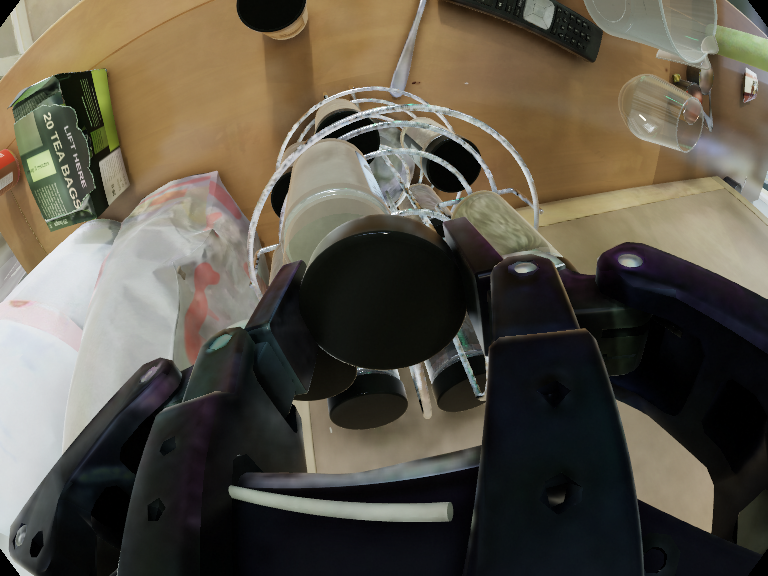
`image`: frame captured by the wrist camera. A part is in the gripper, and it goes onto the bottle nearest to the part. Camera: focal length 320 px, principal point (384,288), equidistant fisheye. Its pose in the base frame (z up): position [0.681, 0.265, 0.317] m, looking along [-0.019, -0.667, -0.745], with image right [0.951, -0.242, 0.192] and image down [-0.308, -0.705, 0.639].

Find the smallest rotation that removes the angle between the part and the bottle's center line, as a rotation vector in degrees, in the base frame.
[11, 8, 0]
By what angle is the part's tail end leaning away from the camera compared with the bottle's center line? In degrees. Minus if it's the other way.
-10
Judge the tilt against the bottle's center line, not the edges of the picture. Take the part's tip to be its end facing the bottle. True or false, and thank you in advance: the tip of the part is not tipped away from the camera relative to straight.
False
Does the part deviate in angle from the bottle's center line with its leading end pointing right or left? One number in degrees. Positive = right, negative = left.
+9
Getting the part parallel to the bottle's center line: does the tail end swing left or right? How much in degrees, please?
right, 9°
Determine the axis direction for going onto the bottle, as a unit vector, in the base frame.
[0.00, 0.00, -1.00]
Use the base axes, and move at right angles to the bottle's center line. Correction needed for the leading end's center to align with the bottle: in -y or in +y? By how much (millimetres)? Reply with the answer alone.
+y, 1 mm
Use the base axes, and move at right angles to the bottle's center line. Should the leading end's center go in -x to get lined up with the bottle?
yes
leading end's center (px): (383,287)
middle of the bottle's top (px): (339,244)
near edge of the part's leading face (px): (371,214)
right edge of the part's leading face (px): (459,276)
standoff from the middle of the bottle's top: 28 mm
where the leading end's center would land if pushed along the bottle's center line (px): (368,237)
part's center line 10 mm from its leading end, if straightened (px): (390,311)
